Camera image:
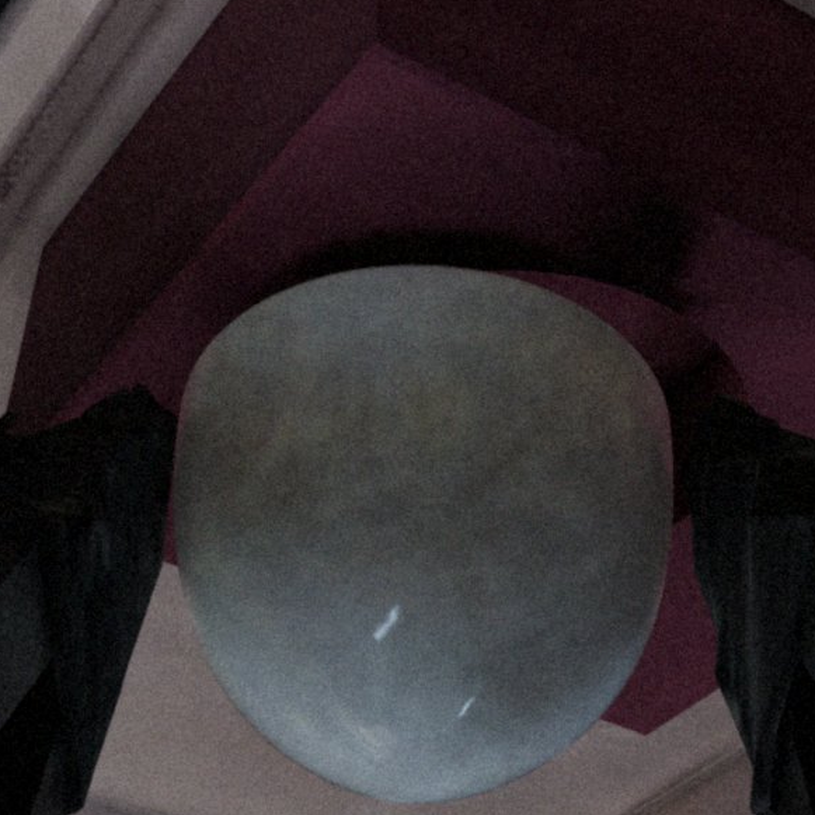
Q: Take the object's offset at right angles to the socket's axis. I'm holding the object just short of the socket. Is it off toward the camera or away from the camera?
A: It's off toward the camera.
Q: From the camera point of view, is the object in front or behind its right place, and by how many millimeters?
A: In front, 10.8 mm
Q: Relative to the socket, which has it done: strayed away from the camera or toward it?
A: toward
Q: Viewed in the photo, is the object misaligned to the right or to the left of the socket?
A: Left
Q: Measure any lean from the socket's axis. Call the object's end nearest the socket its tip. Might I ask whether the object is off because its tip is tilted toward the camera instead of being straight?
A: No
